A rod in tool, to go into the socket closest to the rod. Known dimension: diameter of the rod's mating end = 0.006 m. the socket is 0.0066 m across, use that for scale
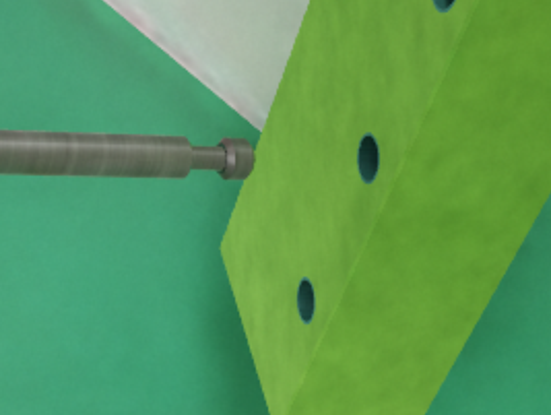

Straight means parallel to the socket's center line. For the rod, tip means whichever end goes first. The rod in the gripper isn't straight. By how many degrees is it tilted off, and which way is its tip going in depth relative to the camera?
7.8°, tip away from the camera

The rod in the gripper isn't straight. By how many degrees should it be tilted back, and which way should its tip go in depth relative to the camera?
7.8°, tip toward the camera

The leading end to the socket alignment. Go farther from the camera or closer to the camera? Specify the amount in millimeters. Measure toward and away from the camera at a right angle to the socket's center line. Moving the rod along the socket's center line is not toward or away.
Farther, 1.5 mm

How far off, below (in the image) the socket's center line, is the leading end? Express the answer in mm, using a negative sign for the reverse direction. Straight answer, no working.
+0.6
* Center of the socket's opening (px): (368,158)
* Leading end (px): (247,159)
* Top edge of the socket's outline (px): (368,135)
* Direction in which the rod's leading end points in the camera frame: [0.95, 0.05, 0.32]
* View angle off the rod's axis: 61.7°
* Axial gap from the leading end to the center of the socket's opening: 19.0 mm
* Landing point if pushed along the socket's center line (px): (372,162)
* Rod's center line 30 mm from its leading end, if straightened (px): (40,153)
